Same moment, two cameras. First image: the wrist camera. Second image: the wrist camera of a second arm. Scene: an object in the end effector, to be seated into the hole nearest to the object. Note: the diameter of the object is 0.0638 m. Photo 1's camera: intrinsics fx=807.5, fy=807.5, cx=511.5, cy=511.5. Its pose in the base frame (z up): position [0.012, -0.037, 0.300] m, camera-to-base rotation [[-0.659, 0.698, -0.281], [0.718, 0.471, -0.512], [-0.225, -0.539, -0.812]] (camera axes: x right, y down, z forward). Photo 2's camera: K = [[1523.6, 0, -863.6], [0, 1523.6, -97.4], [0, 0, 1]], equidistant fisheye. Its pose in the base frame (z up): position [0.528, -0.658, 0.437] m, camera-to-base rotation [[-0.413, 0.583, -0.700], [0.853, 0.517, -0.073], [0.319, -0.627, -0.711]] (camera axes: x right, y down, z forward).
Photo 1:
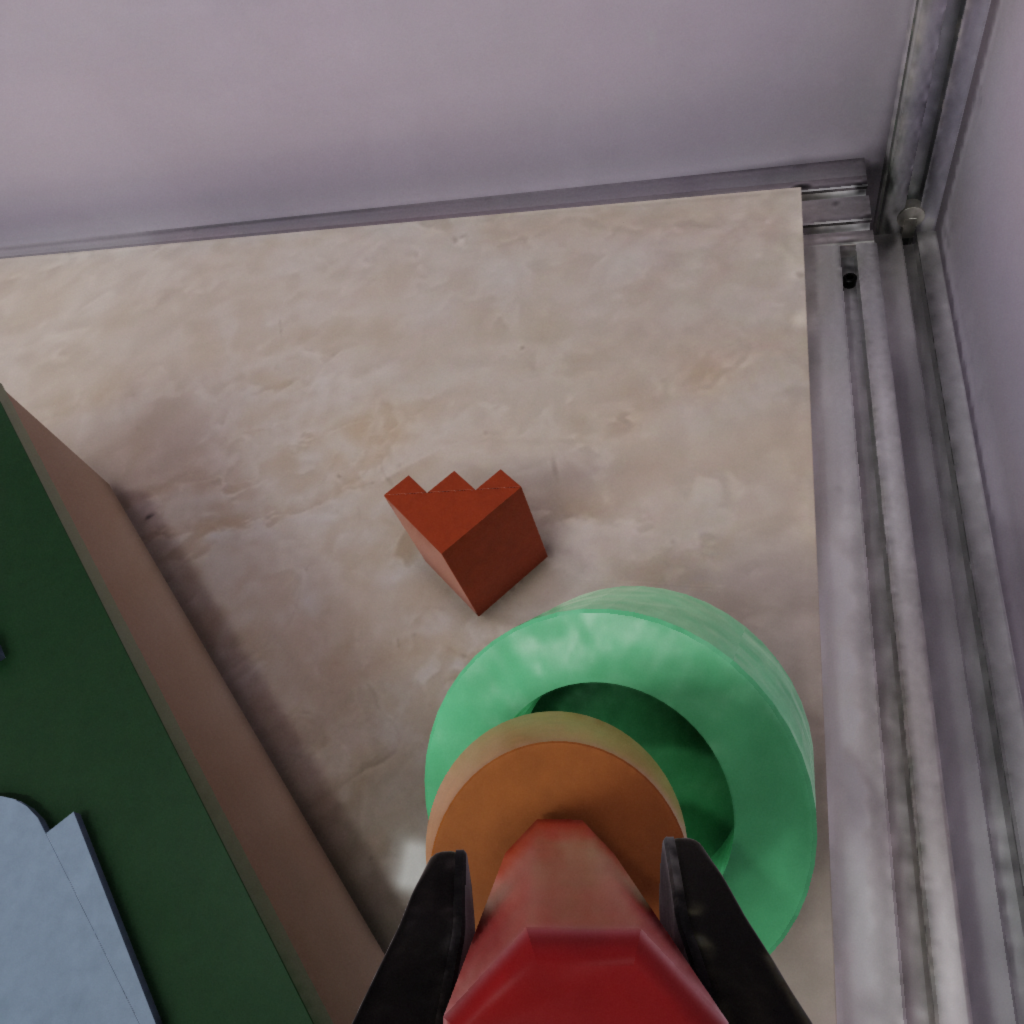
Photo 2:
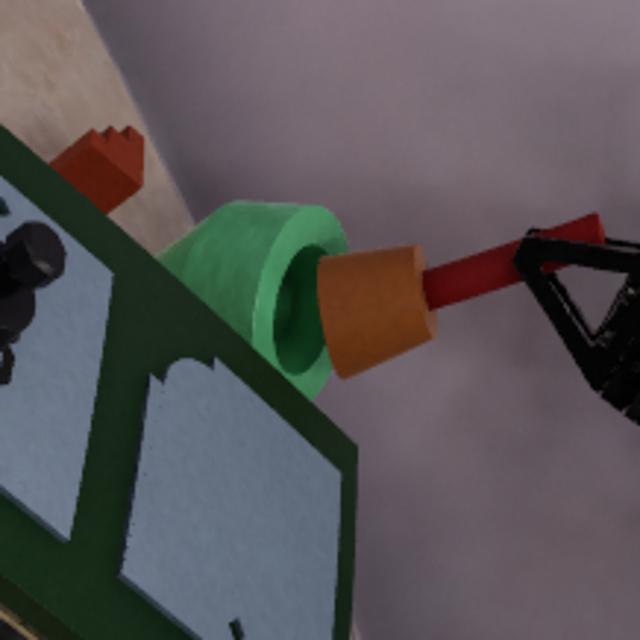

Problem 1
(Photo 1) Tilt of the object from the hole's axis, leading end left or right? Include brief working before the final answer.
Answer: Leading end at (555, 845)
50 mm back along its center line: (559, 876)
If it were straight, that would be at (479, 959)
The difference has a component of 73.4 px right
At about 5.18 px/mm, that's 73.4 / 5.18 = 14.2 mm
Its rear end leans asin(14.2 / 50) = 16° that way, so its leading end points left
So: left

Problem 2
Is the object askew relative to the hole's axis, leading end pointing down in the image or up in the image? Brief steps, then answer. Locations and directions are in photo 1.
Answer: Leading end at (555, 845)
50 mm back along its center line: (559, 876)
If it were straight, that would be at (479, 959)
The difference has a component of 83.9 px up in the image
At about 5.29 px/mm, that's 83.9 / 5.29 = 15.9 mm
Its rear end leans asin(15.9 / 50) = 19° that way, so its leading end points down in the image
So: down

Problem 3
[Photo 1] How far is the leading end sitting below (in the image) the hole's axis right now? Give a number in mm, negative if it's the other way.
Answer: 1.7
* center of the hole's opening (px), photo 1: (604, 807)
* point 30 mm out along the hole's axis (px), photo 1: (574, 856)
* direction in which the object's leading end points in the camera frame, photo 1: [0.04, 0.28, 0.96]
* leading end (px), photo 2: (334, 318)
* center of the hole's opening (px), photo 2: (305, 309)
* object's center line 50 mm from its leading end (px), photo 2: (422, 291)
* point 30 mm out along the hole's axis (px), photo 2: (352, 315)
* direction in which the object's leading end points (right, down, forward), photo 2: [-0.54, 0.36, 0.76]
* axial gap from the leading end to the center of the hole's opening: 22.6 mm
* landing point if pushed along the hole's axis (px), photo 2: (299, 314)
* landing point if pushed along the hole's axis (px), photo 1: (579, 810)
